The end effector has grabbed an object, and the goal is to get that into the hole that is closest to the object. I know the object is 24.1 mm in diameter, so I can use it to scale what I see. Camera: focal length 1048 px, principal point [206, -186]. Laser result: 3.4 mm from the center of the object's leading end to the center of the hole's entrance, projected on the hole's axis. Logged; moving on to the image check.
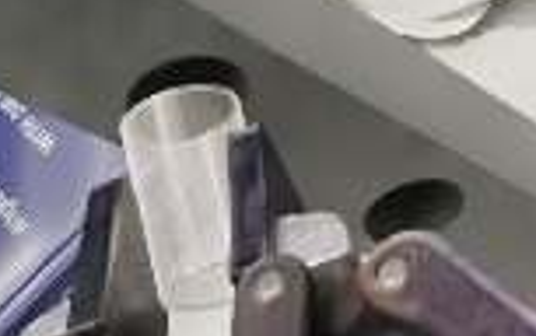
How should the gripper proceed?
Swing the object's tail end 12.2° toward the camera, pivoting on its leading end. Move the object 2.2 mm right. Then slide it straight in.

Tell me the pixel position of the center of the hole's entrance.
[188, 99]

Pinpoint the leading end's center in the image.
[180, 115]

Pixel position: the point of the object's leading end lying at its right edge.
[239, 101]

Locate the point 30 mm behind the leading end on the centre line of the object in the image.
[215, 267]

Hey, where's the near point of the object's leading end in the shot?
[174, 87]

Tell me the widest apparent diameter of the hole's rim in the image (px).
126 px

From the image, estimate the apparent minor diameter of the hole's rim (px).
81 px

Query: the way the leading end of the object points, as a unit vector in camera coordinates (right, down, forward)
[-0.23, -0.72, 0.66]

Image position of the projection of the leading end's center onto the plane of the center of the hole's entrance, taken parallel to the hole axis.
[177, 102]

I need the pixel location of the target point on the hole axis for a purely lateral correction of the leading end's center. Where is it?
[191, 113]
